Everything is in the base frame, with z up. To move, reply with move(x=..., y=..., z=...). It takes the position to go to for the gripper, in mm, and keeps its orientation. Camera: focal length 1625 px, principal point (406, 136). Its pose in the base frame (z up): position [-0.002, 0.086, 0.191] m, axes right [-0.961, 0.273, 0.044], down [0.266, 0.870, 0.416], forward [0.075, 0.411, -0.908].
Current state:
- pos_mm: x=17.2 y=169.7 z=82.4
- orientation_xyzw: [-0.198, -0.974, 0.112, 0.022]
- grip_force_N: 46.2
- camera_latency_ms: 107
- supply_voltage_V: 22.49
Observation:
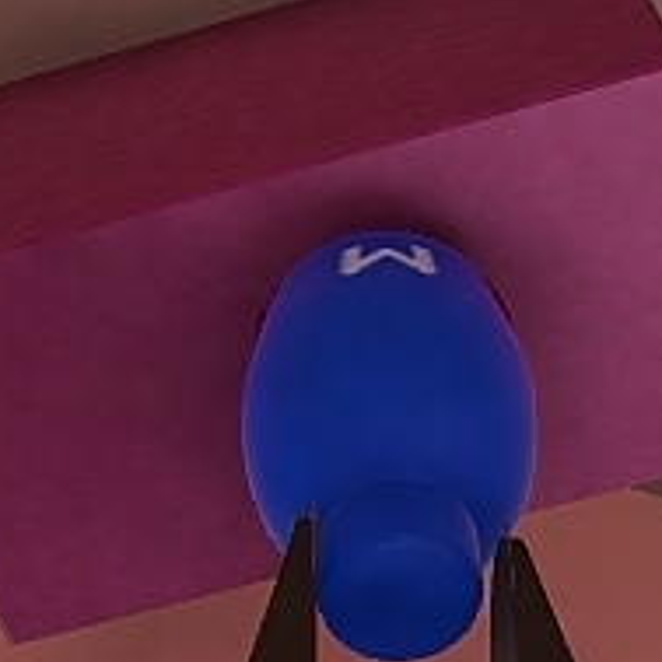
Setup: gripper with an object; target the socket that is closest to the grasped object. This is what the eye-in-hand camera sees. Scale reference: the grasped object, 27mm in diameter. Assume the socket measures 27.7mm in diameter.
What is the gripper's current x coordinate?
17.2 mm
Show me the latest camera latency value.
107 ms
